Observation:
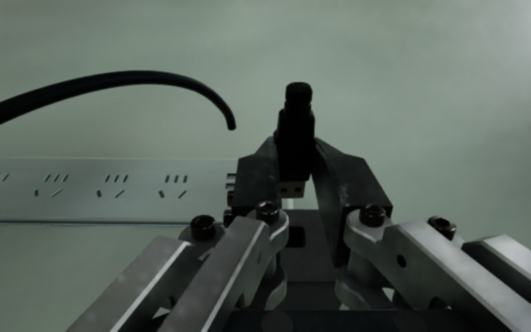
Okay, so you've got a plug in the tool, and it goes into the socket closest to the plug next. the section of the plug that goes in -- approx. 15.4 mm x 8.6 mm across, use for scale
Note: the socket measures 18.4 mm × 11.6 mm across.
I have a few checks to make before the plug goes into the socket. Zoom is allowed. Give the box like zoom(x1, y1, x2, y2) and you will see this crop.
zoom(190, 70, 400, 280)
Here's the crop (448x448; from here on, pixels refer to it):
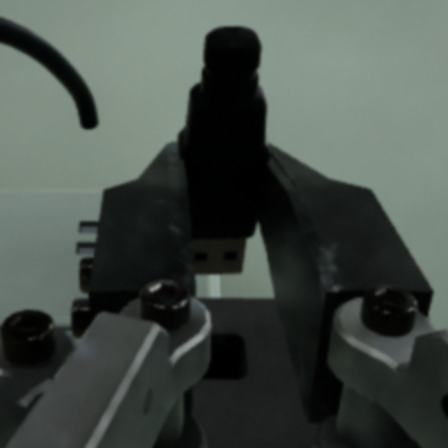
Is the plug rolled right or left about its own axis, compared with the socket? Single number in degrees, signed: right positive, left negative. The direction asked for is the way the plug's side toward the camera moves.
+3
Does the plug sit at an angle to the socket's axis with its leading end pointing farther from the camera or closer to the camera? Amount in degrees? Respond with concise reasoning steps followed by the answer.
Leading end at (212, 266)
50 mm back along its center line: (231, 59)
If it were straight, that would be at (231, 58)
The difference has a component of 1.1 px closer to the camera
At about 3.43 px/mm, that's 1.1 / 3.43 = 0.3 mm
Its upper end leans asin(0.3 / 50) = 0° that way
So: 0°
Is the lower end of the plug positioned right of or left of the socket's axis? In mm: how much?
0.1 mm right
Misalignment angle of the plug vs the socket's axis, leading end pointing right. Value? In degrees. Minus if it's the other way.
0
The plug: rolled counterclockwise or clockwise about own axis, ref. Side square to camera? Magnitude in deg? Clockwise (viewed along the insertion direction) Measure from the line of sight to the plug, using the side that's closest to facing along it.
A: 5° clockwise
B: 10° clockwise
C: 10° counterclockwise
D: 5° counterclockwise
C
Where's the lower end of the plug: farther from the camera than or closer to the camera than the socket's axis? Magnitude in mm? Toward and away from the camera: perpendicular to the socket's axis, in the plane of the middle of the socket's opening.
10.0 mm farther
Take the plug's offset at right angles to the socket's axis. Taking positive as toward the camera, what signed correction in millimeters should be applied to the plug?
+10.0 mm
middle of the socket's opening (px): (203, 355)
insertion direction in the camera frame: [-0.01, 0.72, 0.70]
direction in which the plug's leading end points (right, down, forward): [-0.01, 0.71, 0.70]
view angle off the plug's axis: 41°
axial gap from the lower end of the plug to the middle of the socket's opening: 17.9 mm
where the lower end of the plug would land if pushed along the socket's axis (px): (207, 318)
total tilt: 0°
